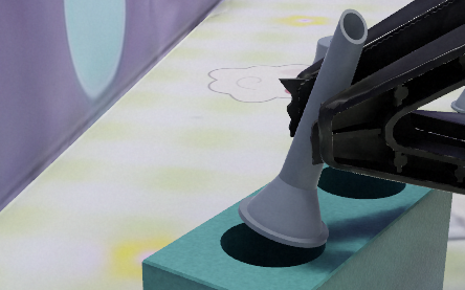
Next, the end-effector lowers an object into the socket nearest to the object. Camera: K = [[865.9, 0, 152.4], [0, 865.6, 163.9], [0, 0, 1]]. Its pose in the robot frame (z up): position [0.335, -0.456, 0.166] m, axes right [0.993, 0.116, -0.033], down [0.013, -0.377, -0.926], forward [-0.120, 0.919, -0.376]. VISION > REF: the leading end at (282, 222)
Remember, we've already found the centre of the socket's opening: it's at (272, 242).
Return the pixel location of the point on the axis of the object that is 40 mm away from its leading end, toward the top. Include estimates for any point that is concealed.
(344, 52)

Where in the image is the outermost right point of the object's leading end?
(327, 236)

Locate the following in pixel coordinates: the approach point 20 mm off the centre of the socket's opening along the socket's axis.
(274, 159)

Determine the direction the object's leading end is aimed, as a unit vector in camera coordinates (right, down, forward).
[-0.25, 0.89, 0.39]

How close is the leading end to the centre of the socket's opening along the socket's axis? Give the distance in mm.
5.3 mm

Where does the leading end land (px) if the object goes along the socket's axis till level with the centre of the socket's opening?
(282, 244)

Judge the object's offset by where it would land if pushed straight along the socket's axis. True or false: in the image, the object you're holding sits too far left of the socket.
False

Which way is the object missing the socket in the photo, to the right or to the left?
It's missing it to the right.

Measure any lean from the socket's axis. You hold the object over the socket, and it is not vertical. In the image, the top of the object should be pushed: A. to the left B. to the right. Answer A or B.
A

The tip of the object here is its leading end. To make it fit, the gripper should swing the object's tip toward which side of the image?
Right

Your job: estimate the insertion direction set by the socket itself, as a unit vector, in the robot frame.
[0.00, 0.00, -1.00]

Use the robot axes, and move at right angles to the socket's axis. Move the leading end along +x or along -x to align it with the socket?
-x

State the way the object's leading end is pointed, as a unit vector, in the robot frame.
[-0.29, -0.01, -0.96]

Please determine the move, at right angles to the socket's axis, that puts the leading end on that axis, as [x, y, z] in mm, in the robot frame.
[-2.1, 0.9, 0.0]

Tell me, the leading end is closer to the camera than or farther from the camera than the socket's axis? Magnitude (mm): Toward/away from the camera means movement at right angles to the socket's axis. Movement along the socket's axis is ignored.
closer, 0.8 mm
